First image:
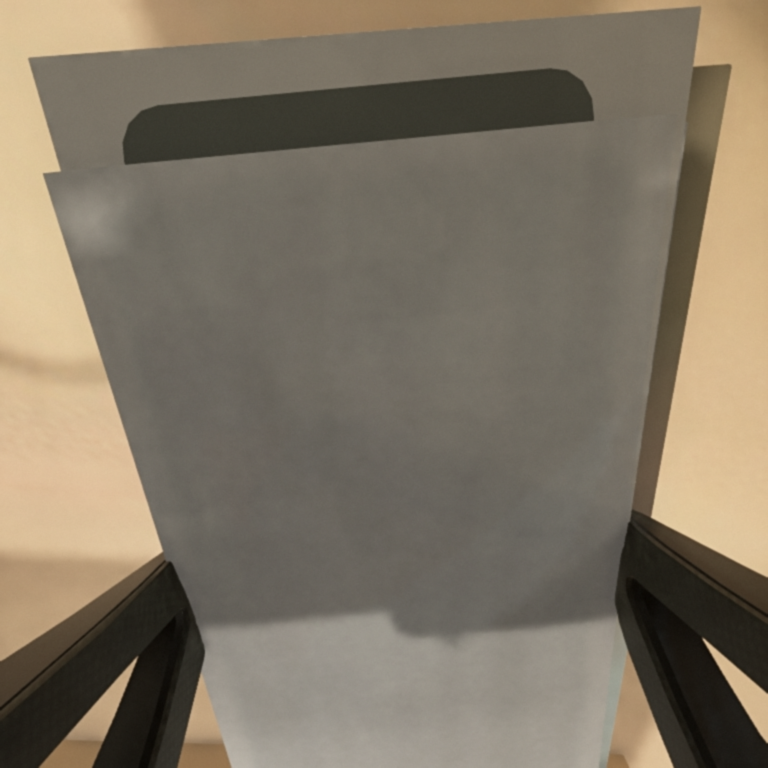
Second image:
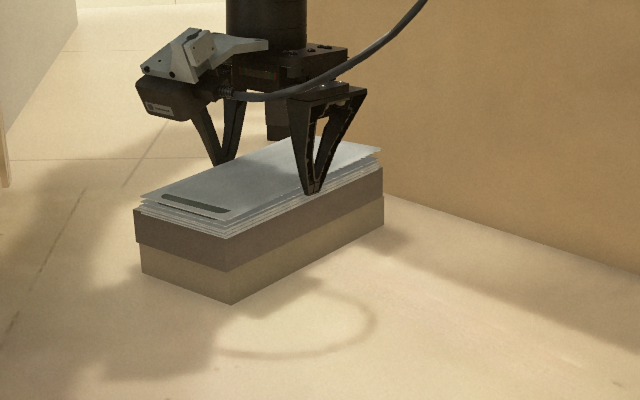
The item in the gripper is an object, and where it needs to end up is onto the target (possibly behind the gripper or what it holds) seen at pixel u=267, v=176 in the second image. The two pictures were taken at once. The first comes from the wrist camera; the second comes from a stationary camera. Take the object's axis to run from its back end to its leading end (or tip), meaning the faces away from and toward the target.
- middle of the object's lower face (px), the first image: (405, 584)
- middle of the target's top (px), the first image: (422, 579)
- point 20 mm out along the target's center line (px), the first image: (434, 670)
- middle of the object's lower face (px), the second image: (267, 172)
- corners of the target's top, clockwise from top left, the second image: (142, 198), (297, 140), (379, 157), (229, 223)
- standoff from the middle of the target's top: 5 mm
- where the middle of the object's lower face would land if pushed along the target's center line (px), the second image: (267, 178)
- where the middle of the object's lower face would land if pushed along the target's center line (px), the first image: (403, 564)
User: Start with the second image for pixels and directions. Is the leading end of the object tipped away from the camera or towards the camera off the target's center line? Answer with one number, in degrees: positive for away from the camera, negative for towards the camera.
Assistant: 0.7
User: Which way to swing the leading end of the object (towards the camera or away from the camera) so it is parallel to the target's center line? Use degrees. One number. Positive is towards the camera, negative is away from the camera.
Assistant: 0.7
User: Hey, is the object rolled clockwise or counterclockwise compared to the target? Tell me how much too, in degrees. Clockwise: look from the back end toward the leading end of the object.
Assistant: 0.4 degrees clockwise
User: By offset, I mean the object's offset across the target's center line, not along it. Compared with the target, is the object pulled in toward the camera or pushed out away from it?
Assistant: Pulled in
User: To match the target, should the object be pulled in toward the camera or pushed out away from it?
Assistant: Pushed out
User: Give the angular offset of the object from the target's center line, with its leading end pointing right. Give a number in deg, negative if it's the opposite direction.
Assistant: 1.0
